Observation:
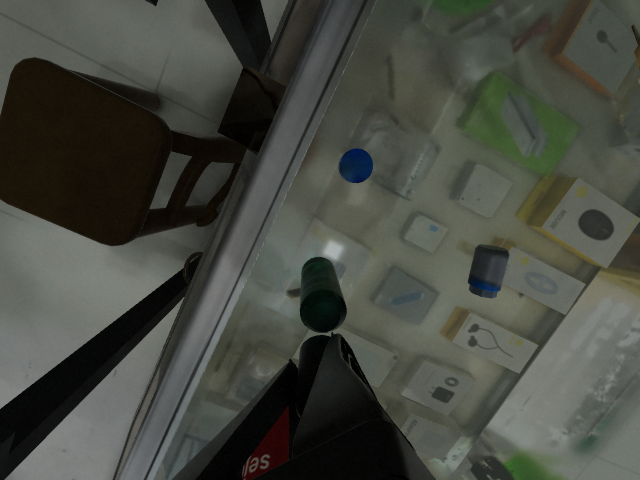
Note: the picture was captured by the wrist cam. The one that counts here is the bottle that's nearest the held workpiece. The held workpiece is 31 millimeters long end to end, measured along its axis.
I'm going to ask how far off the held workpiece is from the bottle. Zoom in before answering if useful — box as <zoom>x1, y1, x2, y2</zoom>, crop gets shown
<zoom>260, 290, 370, 400</zoom>
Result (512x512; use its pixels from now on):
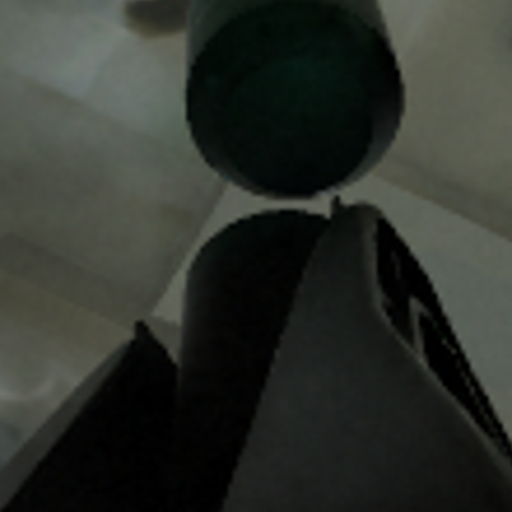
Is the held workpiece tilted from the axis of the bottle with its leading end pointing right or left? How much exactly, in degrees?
2 deg right
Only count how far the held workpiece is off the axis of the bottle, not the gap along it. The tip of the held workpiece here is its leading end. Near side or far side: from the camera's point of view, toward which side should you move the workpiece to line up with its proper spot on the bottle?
Near side
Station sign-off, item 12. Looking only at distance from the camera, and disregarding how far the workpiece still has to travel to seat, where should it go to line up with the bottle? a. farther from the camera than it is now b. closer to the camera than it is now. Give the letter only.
b
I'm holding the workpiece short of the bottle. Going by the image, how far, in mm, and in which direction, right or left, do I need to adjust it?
3.7 mm, right
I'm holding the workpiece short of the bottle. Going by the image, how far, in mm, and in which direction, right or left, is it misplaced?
3.7 mm, left
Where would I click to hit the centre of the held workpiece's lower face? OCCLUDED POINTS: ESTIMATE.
(284, 296)
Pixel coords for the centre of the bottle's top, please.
(298, 127)
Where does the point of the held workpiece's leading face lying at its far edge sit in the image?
(293, 380)
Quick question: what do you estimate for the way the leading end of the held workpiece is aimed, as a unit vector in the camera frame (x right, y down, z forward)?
[-0.02, -0.27, 0.96]
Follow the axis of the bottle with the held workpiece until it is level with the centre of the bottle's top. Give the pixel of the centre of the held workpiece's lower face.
(271, 158)
